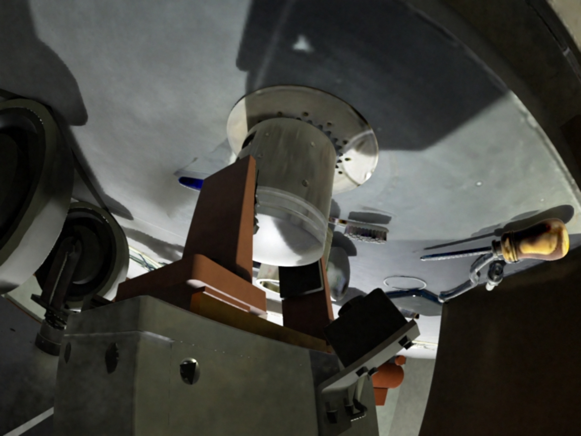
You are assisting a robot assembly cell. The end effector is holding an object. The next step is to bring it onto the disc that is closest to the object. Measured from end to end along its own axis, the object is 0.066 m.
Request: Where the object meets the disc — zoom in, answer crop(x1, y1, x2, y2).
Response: crop(110, 10, 440, 340)
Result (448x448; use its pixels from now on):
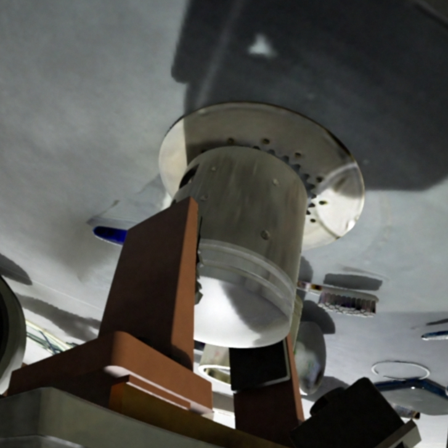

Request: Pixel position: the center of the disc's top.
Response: [257, 191]

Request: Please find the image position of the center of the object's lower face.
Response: [243, 196]

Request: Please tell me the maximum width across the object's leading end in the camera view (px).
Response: 127

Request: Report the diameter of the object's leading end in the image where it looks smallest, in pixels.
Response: 86

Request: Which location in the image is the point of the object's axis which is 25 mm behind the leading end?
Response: [231, 239]

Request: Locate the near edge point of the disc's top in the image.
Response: [286, 109]

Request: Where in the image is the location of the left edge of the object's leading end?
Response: [182, 179]

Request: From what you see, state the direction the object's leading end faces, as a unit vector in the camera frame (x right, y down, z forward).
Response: [0.19, -0.85, 0.49]

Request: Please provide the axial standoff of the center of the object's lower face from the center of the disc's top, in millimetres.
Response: 6

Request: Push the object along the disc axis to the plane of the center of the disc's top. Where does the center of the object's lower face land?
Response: [247, 186]

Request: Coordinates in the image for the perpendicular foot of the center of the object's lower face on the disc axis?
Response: [254, 201]

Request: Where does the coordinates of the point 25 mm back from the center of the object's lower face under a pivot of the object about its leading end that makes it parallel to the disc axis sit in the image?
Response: [228, 240]

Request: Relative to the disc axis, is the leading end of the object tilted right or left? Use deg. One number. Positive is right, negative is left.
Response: -2

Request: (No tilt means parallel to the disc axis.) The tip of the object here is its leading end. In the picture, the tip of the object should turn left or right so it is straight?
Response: right

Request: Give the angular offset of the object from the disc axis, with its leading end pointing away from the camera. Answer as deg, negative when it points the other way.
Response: 3

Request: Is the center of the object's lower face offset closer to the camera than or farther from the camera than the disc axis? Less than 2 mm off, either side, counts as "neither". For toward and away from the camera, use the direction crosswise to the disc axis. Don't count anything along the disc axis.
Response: neither
